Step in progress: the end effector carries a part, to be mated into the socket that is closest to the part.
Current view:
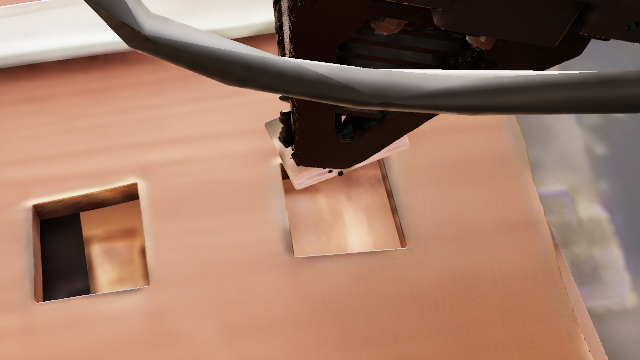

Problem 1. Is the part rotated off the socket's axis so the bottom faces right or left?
Right
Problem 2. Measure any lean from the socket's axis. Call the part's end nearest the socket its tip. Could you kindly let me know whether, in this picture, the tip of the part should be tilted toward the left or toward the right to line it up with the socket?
The tip should be tilted toward the left.
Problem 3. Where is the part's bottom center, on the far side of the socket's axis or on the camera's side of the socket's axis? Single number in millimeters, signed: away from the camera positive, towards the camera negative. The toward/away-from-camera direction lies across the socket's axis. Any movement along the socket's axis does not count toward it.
-0.1
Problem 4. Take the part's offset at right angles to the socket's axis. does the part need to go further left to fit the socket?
yes
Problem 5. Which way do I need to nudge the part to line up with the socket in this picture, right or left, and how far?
Left, 0.7 mm
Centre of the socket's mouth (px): (338, 202)
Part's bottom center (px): (339, 142)
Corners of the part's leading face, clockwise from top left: (269, 136), (384, 89), (412, 147), (292, 197)
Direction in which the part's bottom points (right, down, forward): [0.24, 0.57, 0.78]
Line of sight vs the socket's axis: 34.0 degrees
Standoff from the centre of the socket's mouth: 28.5 mm
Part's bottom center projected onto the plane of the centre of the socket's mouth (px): (341, 202)
